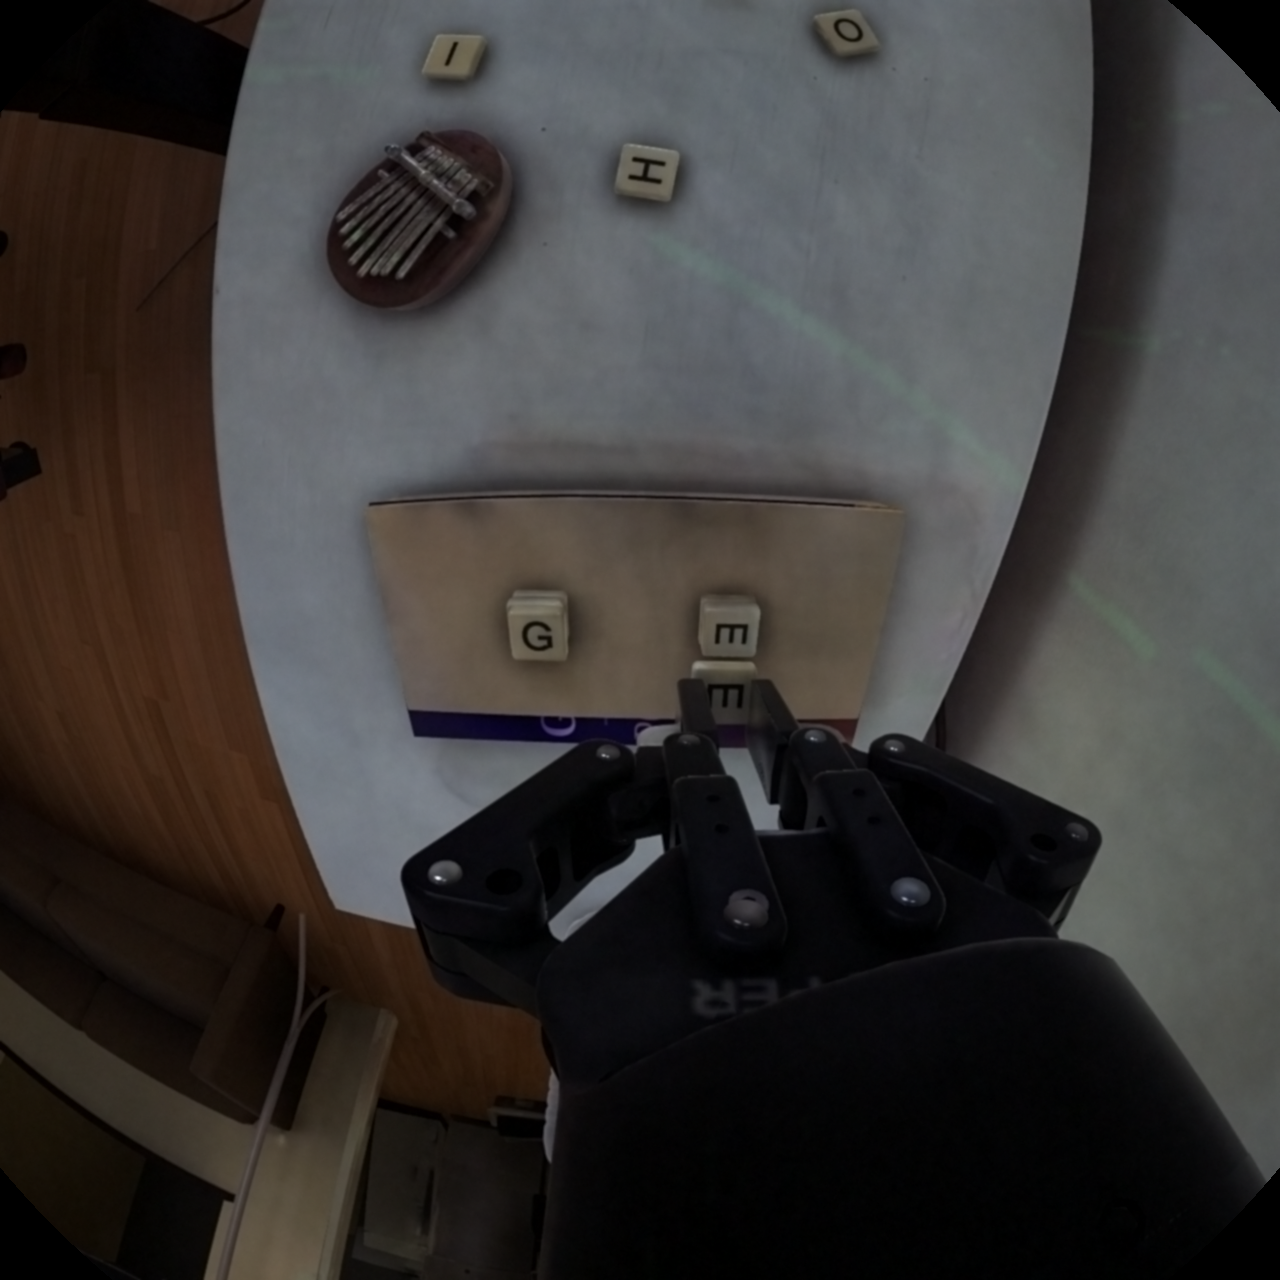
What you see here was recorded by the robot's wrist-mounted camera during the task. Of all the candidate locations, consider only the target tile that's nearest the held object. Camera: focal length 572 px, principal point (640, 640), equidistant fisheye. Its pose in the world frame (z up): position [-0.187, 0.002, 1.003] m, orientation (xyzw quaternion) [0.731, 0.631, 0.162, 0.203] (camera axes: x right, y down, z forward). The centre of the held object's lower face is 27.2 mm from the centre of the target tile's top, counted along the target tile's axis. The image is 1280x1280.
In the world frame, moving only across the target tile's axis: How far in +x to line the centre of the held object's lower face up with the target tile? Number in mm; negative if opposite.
-3.7
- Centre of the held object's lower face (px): (721, 690)

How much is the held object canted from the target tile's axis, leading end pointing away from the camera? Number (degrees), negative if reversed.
12

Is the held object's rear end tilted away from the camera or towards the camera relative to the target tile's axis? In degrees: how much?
12° towards

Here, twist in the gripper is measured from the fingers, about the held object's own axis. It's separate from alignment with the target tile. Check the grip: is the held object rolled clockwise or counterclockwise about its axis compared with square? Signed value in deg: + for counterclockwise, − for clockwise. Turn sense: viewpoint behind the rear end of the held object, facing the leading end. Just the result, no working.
-1

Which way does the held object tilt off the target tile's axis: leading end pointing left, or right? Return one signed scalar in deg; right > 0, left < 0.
-5

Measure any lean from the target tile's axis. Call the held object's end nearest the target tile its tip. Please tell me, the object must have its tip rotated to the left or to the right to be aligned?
To the right.
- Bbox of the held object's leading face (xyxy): [688, 660, 754, 718]
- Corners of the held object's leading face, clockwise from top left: (692, 660), (754, 661), (749, 718), (688, 718)

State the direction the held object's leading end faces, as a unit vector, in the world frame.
[0.21, -0.06, -0.98]

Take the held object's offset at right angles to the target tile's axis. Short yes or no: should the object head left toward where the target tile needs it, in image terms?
No

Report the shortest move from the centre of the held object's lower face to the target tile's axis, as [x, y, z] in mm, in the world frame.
[-3.7, 6.5, 0.0]
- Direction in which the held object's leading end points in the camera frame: [-0.01, -0.30, 0.95]
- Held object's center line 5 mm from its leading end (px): (723, 696)
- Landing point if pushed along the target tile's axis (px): (713, 645)
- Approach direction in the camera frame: [0.02, -0.50, 0.87]
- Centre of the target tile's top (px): (731, 634)

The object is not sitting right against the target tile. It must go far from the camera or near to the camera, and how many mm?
Near to the camera, by 3.0 mm.

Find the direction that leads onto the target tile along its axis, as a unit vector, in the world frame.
[0.00, 0.00, -1.00]
